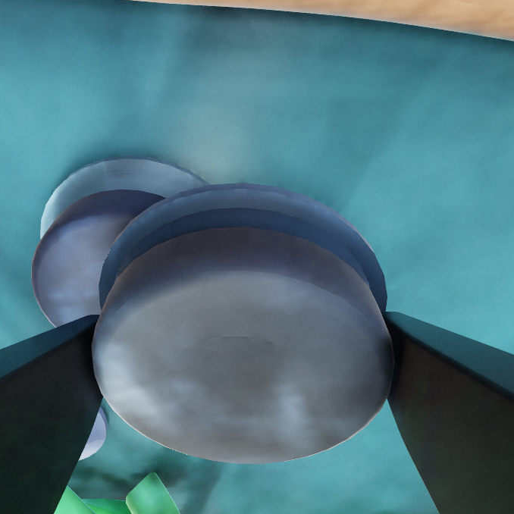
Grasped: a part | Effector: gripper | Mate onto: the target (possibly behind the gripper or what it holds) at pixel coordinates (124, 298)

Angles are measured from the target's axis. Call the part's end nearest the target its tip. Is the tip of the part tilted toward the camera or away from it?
toward

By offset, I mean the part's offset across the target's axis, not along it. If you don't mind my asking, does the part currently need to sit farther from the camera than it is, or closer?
farther

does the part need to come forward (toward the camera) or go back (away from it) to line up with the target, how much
back, 13 mm

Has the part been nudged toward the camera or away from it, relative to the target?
Toward it

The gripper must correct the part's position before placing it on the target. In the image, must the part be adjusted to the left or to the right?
To the left
